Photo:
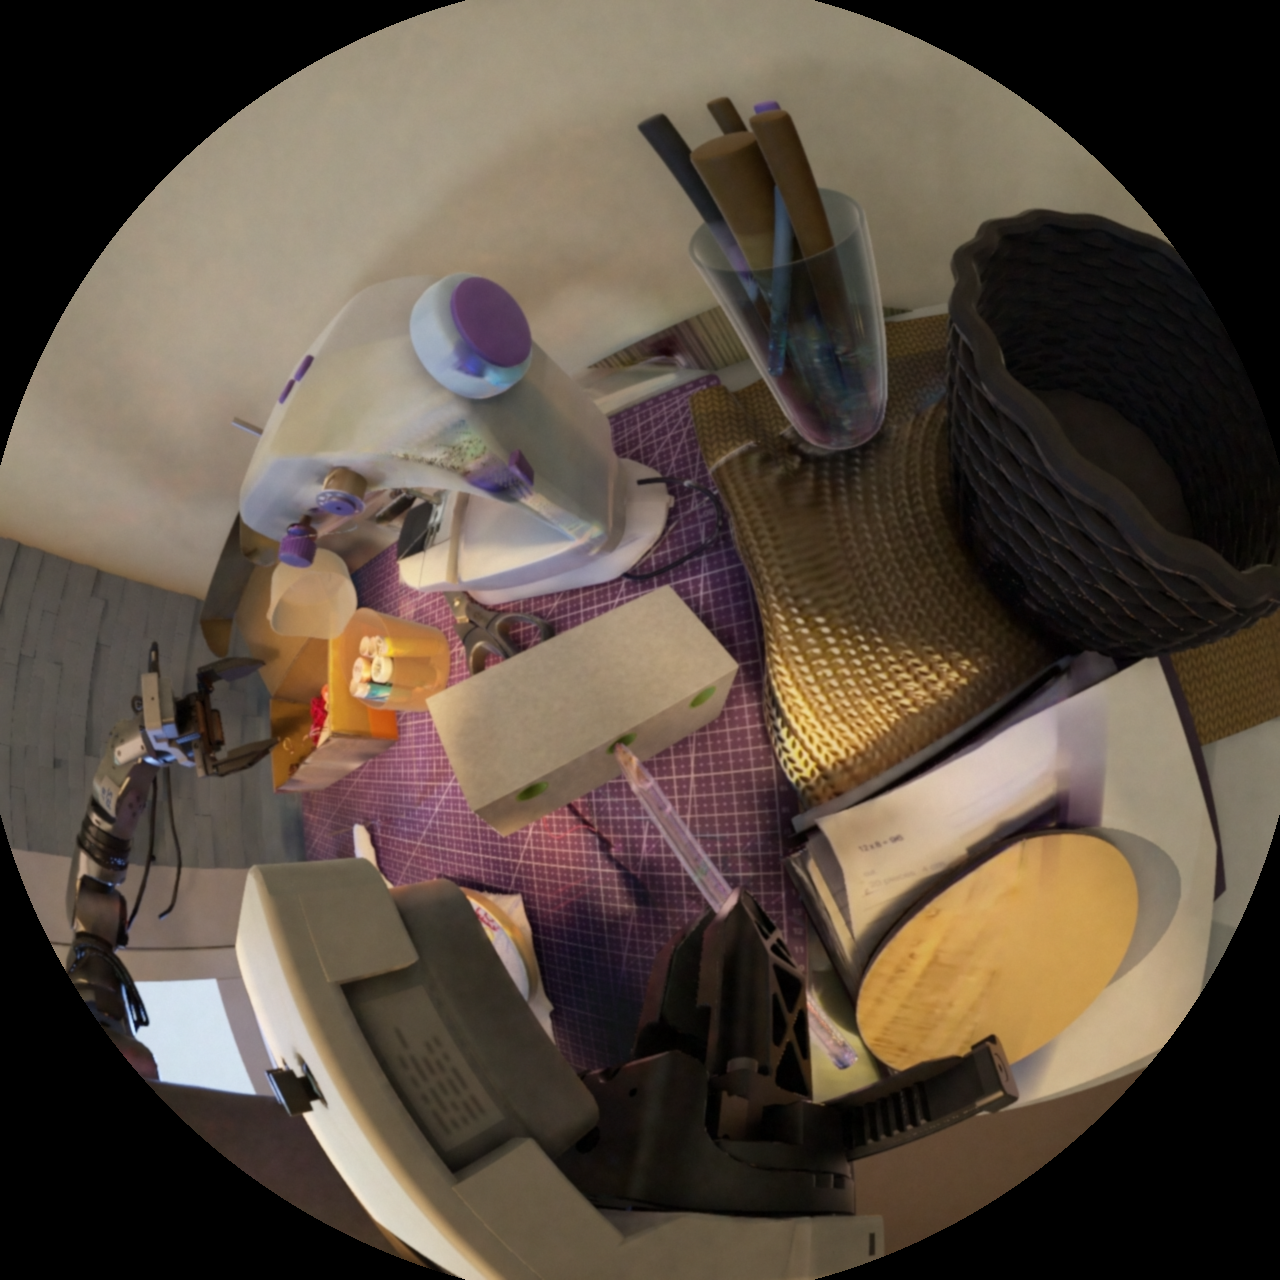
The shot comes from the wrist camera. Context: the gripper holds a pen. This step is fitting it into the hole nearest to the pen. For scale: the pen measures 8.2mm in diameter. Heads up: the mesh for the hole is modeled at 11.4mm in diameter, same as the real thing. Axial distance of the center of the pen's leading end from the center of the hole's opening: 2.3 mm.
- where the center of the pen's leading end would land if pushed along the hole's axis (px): (612, 738)
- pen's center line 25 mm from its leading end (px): (654, 801)
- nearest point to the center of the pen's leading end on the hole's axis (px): (624, 748)
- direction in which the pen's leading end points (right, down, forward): [-0.53, -0.70, 0.47]
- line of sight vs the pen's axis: 70.6°
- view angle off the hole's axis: 70.6°

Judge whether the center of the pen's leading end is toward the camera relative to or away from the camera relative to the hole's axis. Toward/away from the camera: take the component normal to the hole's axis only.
toward
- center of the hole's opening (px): (621, 743)
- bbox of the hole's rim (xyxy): [608, 734, 634, 752]
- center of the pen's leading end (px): (615, 743)
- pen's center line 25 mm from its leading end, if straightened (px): (654, 801)

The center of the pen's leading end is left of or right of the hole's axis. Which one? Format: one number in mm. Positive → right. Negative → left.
-1.6

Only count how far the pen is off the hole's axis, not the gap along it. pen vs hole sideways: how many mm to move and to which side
1.6 mm, right
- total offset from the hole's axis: 10.0 mm
